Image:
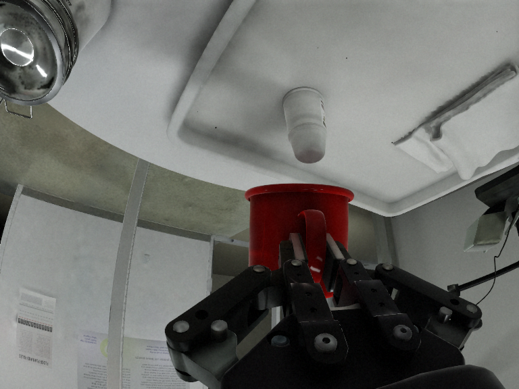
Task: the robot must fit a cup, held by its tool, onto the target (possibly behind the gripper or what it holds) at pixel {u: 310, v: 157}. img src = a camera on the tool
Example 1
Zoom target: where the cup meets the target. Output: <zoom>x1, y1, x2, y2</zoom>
<zoom>220, 80, 390, 250</zoom>
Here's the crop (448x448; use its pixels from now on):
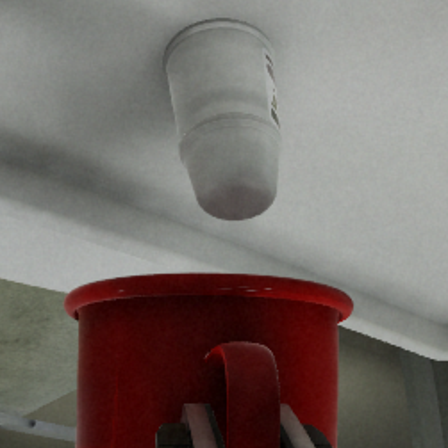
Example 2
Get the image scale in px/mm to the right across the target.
2.9
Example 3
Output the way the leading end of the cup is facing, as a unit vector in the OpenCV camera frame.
[0.03, -0.98, 0.17]
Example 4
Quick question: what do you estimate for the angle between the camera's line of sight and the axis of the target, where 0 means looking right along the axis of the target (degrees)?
56 degrees
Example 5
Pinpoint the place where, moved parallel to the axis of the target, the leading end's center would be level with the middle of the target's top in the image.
[202, 209]
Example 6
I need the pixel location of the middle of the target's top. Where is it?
[237, 204]
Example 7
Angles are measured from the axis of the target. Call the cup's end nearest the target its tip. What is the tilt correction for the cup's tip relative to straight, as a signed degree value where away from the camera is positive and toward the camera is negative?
+16°
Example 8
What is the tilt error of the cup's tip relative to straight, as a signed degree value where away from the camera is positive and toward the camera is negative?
-16°
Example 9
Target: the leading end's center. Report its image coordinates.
[208, 300]
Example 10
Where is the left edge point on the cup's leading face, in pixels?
[69, 300]
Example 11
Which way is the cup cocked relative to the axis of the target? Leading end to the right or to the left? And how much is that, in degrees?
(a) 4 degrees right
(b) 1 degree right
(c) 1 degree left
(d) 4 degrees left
a
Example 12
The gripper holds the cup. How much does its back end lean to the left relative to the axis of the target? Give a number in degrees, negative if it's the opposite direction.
4
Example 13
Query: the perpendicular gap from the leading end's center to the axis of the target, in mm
12 mm
